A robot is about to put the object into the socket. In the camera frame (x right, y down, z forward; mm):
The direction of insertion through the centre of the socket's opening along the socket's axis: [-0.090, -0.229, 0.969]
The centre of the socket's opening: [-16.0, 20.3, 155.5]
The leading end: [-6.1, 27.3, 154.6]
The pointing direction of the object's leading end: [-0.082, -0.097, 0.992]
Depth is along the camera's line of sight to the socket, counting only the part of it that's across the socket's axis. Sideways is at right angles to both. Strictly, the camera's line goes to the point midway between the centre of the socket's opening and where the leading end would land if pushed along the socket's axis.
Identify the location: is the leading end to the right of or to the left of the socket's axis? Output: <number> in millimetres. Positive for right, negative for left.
9
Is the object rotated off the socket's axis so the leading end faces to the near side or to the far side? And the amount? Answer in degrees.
Far side, 8 deg
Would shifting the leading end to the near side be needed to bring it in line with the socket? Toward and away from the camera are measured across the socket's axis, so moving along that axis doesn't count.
Yes
